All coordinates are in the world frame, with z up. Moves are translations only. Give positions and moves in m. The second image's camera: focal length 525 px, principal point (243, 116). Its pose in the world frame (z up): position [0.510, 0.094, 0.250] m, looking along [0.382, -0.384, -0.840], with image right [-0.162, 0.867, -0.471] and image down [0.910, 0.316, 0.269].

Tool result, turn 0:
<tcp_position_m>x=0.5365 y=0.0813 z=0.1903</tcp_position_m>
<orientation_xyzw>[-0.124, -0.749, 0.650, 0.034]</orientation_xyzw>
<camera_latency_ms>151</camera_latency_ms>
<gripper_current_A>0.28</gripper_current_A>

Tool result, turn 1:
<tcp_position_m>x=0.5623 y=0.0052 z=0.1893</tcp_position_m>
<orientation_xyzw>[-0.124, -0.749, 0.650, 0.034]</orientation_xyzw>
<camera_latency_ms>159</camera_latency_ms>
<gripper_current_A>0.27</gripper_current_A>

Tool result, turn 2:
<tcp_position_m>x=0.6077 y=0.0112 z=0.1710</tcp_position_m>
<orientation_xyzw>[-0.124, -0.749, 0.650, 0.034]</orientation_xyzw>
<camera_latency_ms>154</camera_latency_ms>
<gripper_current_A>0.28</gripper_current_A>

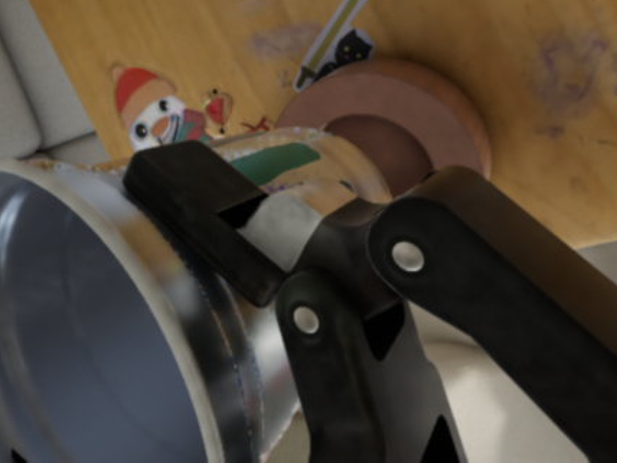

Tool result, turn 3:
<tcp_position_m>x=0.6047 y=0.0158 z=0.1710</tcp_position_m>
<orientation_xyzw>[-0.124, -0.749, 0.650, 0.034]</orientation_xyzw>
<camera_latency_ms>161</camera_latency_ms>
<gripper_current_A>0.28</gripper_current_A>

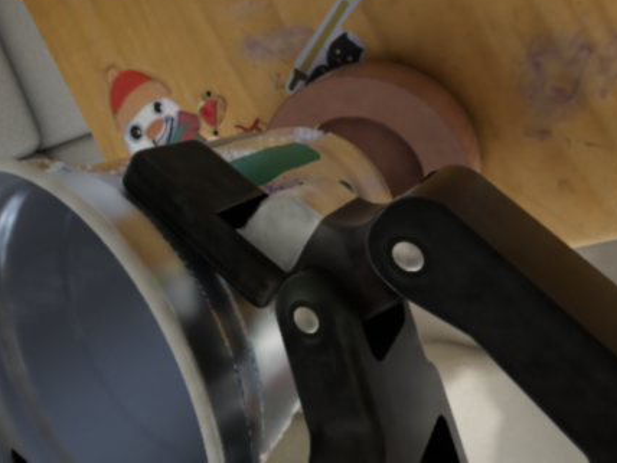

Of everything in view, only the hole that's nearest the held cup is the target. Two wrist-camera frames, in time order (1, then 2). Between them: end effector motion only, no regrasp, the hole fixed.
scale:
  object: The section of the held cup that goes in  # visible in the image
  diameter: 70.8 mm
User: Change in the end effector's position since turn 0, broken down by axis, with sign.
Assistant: x=0.0682 y=-0.0655 z=-0.0193
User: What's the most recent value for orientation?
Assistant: [-0.124, -0.749, 0.650, 0.034]
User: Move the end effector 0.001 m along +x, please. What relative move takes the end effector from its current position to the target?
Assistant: x=0.0010 y=0.0000 z=0.0000
